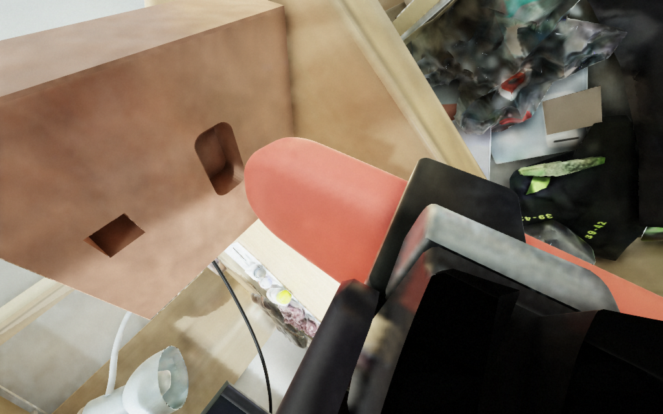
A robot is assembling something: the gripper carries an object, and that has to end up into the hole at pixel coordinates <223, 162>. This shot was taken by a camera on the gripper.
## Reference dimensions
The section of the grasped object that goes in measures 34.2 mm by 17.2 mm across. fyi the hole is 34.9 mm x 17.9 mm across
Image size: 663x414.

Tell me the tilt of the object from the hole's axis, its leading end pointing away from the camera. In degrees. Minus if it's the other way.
-0.8
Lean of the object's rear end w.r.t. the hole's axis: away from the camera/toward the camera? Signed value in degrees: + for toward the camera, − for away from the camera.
-0.8
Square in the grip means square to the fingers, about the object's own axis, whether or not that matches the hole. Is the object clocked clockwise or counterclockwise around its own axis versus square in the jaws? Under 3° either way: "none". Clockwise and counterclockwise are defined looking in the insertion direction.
none
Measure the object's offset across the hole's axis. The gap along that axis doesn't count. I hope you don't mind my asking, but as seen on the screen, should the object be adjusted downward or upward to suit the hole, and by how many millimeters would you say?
Downward, 3.8 mm
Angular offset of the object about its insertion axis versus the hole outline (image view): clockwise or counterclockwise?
clockwise
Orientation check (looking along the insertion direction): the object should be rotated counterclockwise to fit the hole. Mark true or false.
True
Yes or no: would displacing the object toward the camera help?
No
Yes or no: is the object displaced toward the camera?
Yes
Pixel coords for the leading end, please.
[259, 172]
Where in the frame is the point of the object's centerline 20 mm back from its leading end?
[307, 200]
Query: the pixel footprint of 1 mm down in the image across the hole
2.3
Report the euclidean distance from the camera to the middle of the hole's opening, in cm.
11.8 cm
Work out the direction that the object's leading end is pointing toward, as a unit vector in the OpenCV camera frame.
[-0.83, -0.48, 0.28]
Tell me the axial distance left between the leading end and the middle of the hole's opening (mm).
30.0
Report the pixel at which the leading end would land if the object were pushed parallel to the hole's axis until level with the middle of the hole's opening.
[199, 136]
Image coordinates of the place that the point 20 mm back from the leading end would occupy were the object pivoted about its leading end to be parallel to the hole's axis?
[307, 200]
